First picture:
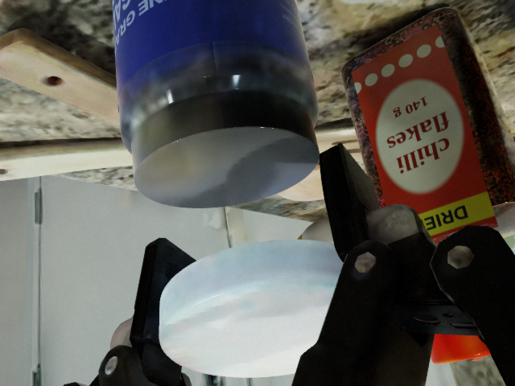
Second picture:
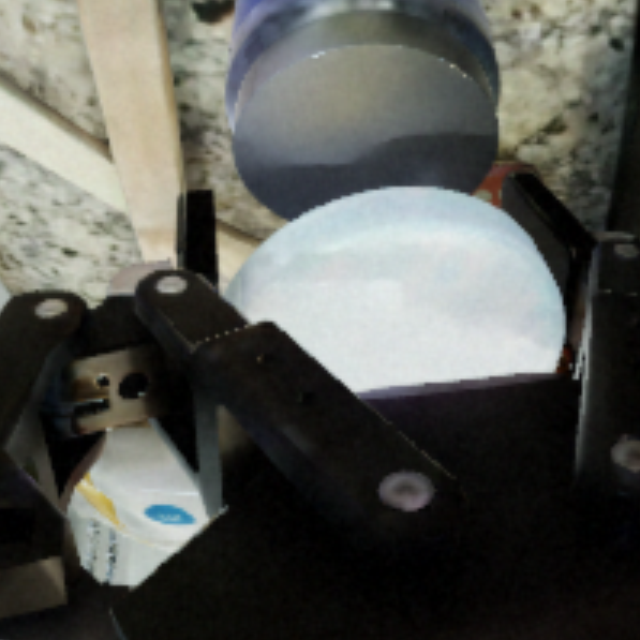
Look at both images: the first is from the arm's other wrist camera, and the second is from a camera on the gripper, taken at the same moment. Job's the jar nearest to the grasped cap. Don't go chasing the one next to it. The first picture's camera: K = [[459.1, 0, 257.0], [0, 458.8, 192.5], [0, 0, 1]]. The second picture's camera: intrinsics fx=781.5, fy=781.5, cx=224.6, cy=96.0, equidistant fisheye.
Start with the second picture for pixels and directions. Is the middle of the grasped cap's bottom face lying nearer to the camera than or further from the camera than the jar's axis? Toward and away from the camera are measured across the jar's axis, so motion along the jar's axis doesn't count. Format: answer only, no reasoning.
further
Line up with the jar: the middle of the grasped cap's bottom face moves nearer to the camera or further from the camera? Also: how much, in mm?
nearer, 9.2 mm
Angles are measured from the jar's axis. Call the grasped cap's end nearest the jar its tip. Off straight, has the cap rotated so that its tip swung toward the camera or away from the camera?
Away from the camera
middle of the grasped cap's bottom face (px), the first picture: (272, 301)
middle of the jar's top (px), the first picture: (229, 175)
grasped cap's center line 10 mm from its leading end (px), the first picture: (276, 333)
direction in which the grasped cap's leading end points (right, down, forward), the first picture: [-0.08, -0.77, 0.64]
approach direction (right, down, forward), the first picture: [-0.16, -0.92, 0.36]
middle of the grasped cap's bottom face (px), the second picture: (384, 335)
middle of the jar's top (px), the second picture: (366, 153)
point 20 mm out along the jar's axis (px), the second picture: (371, 225)
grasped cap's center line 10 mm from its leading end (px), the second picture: (395, 370)
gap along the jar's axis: 39.7 mm
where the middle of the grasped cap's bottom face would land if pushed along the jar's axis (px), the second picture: (375, 182)
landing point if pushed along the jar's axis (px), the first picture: (251, 179)
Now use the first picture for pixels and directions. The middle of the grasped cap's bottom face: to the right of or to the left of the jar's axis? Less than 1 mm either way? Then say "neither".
right
